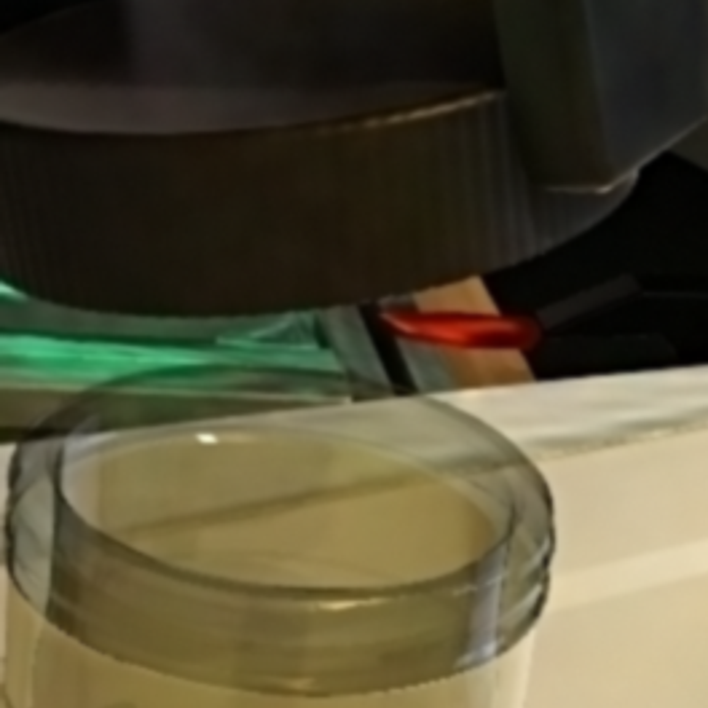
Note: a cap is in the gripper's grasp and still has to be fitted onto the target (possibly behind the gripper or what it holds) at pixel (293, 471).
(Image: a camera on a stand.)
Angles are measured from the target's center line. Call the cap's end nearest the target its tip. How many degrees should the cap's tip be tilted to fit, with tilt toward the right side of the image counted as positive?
-15°
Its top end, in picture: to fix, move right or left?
right
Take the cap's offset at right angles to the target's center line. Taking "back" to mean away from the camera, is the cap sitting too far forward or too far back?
too far forward
